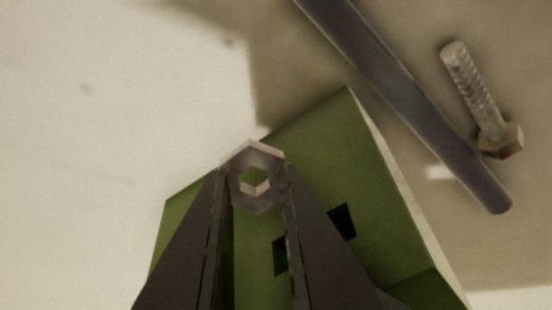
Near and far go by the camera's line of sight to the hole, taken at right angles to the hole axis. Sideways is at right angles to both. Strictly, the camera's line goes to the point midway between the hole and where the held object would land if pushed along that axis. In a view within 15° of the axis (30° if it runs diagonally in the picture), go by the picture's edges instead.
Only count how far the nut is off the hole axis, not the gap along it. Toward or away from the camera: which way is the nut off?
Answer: Away from the camera

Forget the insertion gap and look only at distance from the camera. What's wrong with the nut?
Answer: Too far from the camera.

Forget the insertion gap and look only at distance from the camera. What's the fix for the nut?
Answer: Move it toward the camera.

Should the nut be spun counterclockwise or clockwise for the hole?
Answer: Clockwise

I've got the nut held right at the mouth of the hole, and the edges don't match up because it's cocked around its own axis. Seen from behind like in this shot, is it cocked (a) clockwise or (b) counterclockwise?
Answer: b

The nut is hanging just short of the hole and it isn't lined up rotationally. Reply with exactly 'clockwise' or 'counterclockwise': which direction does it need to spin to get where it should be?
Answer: clockwise

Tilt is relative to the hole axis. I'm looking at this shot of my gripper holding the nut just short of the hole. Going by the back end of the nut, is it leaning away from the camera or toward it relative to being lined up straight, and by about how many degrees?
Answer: Away from the camera, 13°

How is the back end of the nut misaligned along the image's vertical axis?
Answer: Tilted up

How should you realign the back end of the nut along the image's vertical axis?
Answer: Tilt it down

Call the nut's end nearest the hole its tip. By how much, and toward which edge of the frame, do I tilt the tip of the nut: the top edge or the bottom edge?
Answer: 6° toward the top edge
